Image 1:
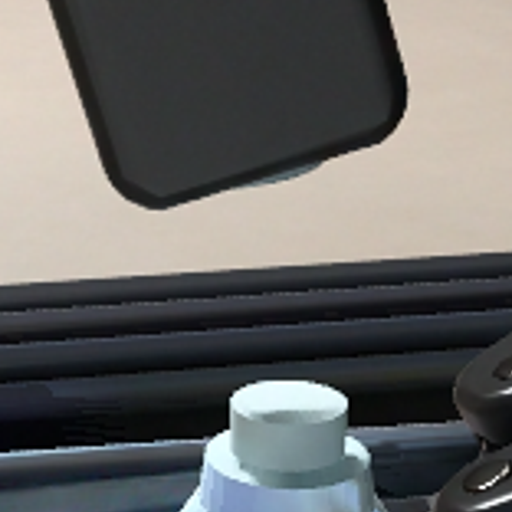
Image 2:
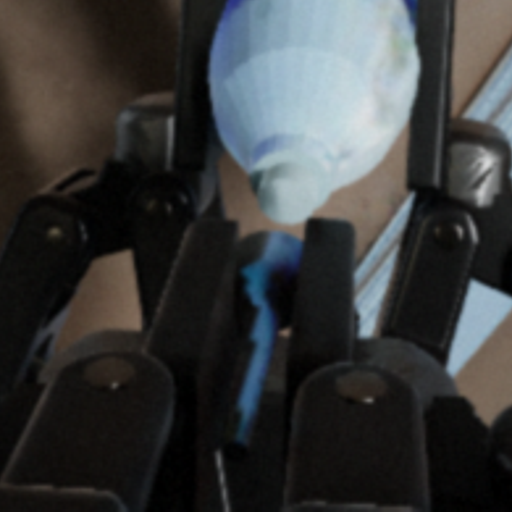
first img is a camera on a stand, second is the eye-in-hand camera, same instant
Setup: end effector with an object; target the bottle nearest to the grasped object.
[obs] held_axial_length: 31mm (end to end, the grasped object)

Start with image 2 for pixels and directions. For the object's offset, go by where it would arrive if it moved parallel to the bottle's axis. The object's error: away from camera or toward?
Toward the camera.

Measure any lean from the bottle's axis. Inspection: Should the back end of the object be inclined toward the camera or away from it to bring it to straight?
The back end should be inclined 8° away from the camera.

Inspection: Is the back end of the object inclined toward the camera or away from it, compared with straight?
The back end is inclined 8° toward the camera.
